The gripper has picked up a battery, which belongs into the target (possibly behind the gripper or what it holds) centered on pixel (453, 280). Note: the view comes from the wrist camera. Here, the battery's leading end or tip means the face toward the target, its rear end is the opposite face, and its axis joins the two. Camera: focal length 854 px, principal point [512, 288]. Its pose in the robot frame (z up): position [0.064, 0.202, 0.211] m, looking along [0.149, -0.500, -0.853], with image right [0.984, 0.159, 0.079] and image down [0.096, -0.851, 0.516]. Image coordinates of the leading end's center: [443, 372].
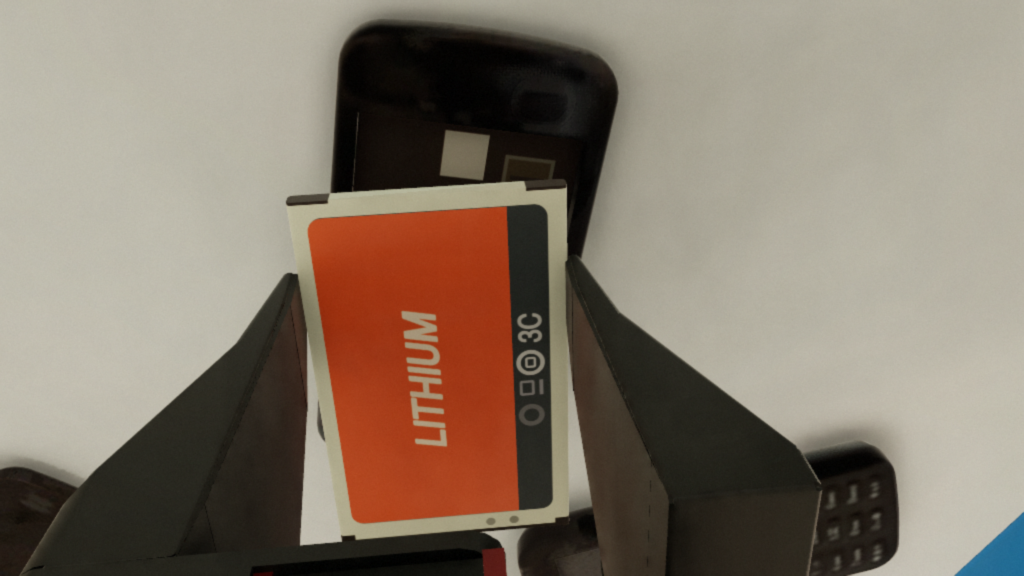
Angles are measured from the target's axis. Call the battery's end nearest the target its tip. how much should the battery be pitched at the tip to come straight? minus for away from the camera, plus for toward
+5°
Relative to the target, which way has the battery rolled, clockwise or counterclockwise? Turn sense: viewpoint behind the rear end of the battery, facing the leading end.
Counterclockwise
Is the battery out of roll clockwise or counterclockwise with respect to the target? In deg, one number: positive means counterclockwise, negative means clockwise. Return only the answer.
11
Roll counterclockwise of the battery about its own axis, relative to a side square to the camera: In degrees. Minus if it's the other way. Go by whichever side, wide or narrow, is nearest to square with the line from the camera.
3
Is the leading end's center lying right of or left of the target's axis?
Left
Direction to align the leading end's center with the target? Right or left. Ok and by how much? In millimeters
Right, 3.0 mm
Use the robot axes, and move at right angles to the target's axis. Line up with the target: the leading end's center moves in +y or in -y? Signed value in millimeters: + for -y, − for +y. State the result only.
2.8
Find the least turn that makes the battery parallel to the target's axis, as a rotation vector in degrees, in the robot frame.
[5, 0, 0]
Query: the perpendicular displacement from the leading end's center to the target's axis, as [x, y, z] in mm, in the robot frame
[3.4, -2.8, 0.0]
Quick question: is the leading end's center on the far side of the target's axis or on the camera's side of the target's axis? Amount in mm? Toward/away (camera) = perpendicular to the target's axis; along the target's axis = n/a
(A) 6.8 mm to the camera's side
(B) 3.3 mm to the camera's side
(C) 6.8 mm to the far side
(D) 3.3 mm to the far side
B
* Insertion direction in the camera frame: [-0.08, -0.52, 0.85]
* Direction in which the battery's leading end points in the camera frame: [-0.09, -0.45, 0.89]
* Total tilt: 5 degrees
